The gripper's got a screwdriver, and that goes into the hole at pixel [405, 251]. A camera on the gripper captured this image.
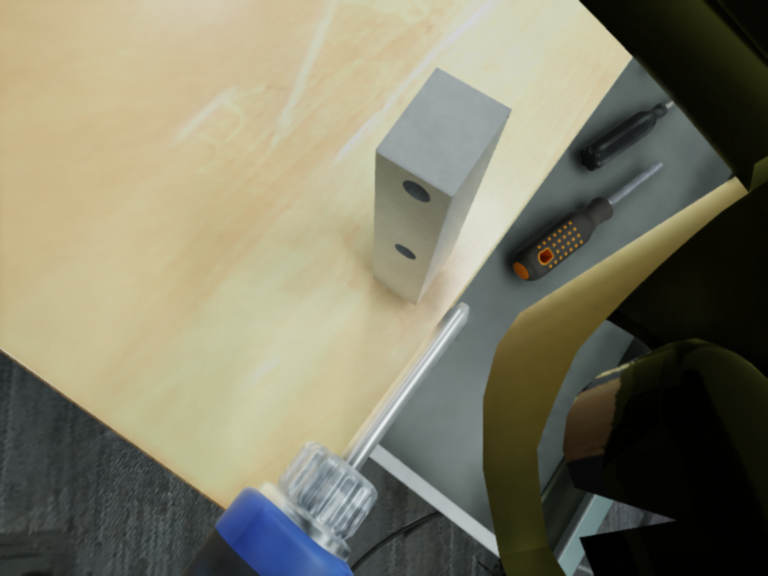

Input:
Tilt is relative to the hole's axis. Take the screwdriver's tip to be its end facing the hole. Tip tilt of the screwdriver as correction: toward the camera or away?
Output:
As correction, the tip should be tilted 5° toward the camera.
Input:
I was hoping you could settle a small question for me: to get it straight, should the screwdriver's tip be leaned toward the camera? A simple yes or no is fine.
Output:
Yes
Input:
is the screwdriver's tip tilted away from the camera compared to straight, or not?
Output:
yes
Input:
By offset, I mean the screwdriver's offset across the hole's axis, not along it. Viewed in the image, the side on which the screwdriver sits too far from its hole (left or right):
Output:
Right
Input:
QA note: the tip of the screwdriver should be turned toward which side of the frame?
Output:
Left
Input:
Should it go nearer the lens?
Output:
Yes
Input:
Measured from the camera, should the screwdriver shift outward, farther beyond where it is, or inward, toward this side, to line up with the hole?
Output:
Inward
